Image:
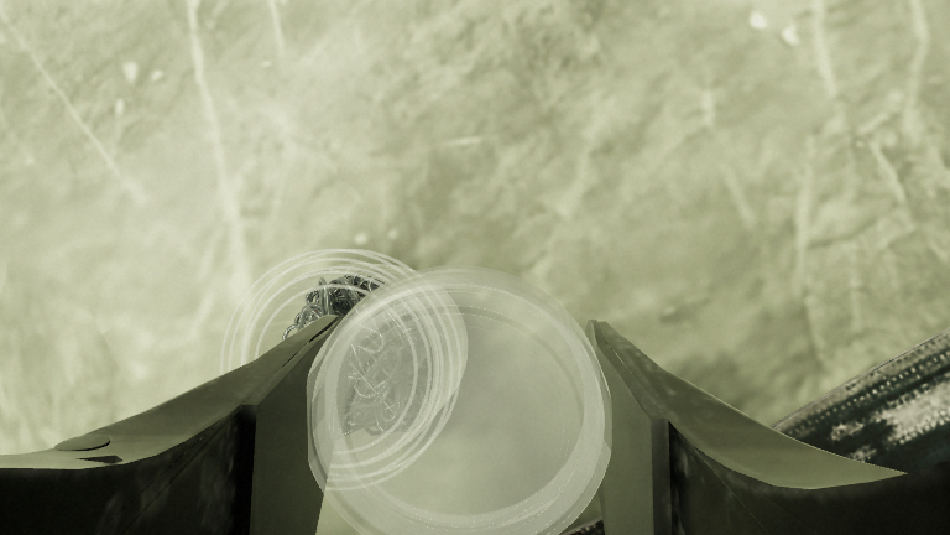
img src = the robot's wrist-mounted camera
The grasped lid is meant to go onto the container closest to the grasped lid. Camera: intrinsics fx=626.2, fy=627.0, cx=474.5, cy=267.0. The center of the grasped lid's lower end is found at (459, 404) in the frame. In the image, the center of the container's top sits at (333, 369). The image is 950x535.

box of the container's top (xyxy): [239, 270, 430, 469]

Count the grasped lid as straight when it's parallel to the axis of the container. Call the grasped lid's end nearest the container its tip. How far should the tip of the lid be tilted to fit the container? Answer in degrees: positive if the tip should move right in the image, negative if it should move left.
+4.3°

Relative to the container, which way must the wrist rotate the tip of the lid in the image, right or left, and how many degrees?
Right, 4.3 degrees
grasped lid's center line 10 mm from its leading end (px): (456, 427)
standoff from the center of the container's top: 2.07 cm
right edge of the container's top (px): (432, 371)
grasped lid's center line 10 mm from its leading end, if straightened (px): (452, 414)

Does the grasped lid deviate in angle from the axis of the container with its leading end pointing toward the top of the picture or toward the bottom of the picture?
up

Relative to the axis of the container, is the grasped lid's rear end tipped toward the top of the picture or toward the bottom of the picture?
down

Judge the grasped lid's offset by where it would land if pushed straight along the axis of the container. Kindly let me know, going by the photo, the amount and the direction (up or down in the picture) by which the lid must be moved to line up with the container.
Up, 3.4 mm
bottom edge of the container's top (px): (333, 470)
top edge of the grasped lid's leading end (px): (457, 264)
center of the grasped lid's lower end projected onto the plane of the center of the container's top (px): (472, 386)
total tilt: 14.4°
